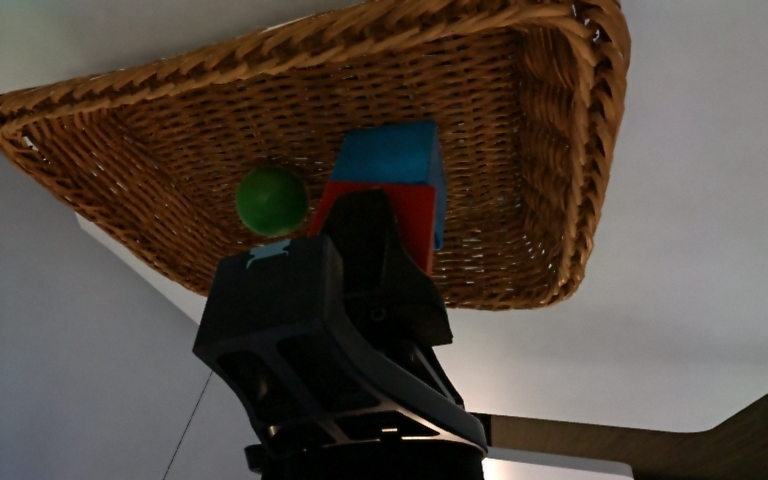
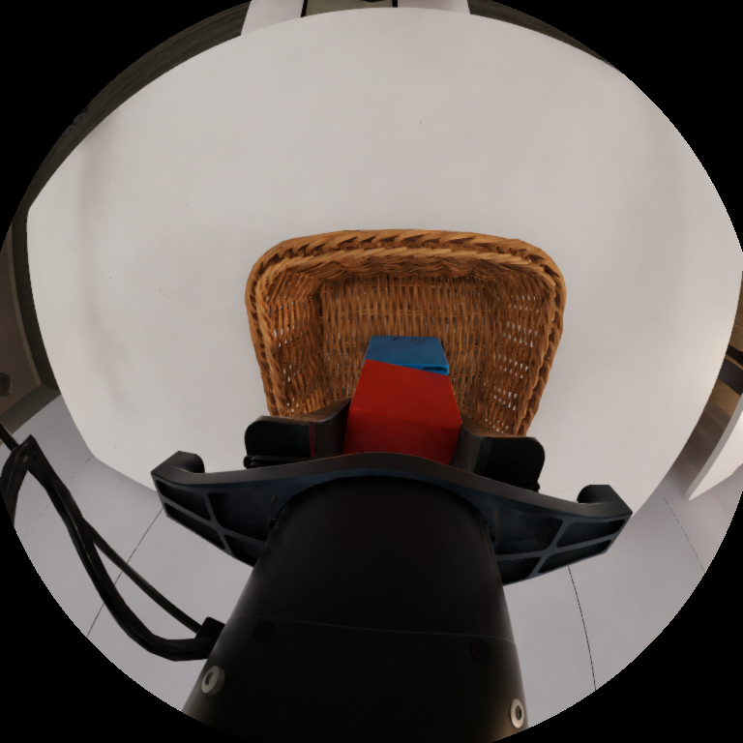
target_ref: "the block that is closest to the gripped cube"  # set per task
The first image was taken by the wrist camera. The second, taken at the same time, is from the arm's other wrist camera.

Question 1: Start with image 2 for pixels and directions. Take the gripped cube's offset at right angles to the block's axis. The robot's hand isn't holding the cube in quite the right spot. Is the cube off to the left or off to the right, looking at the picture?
It's off to the left.
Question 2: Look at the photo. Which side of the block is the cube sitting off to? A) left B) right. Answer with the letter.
A
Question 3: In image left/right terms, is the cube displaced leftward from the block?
Yes
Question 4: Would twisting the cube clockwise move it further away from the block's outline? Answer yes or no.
Yes
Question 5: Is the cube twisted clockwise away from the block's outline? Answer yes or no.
Yes
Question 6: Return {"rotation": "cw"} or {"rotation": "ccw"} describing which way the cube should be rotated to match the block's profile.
{"rotation": "ccw"}
